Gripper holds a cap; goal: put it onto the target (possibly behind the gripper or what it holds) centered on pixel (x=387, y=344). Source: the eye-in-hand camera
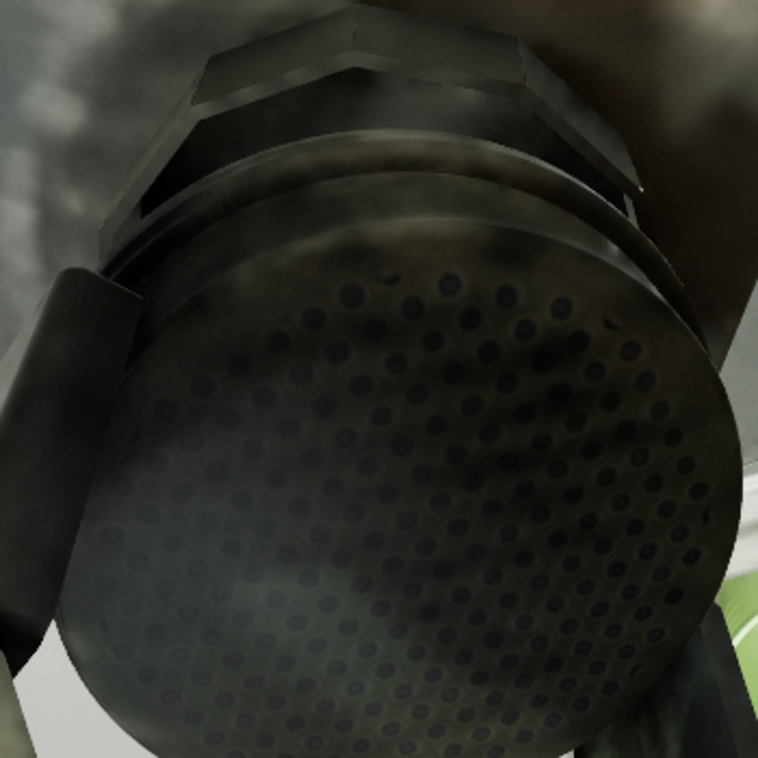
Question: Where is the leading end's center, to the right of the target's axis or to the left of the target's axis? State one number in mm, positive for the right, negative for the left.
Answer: 0.3
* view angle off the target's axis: 33 degrees
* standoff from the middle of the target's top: 9.1 mm
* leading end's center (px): [386, 473]
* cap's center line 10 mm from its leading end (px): [402, 522]
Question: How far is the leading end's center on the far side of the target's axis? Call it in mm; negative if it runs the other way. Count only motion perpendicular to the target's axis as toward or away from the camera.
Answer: 10.8
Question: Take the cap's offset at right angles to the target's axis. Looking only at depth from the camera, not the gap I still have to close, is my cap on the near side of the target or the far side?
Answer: It's on the far side.
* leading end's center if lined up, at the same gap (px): [385, 392]
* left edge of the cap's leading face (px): [25, 495]
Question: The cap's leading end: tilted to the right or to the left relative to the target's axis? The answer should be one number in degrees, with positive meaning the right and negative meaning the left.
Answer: -10
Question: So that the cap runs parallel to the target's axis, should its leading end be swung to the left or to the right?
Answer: right
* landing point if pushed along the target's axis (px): [387, 423]
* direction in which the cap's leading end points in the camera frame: [-0.23, -0.50, 0.84]
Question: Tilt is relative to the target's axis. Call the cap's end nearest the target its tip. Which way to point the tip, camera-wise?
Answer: Toward the camera.
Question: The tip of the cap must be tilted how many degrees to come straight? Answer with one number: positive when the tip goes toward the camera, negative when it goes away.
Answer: +9°
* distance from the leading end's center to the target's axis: 10.8 mm
